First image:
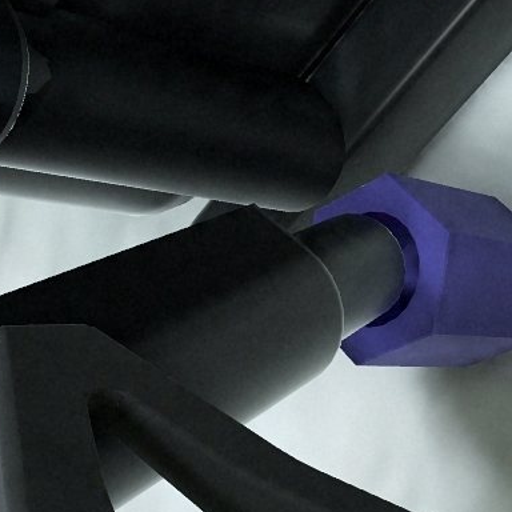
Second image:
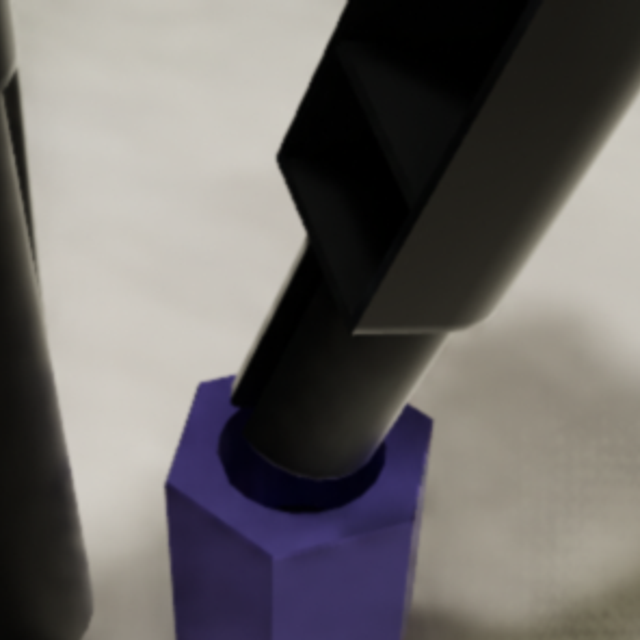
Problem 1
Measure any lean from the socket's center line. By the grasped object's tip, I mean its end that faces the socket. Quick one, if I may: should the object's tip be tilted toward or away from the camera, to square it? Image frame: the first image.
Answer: Toward
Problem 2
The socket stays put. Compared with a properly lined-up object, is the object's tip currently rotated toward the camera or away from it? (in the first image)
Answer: The tip is rotated 12° away from the camera.
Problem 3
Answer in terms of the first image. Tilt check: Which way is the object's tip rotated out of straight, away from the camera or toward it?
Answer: The tip is rotated 12° away from the camera.
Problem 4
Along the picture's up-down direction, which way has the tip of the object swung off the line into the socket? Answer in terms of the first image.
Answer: Upward
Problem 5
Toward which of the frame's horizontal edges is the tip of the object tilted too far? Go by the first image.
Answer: Toward the top edge
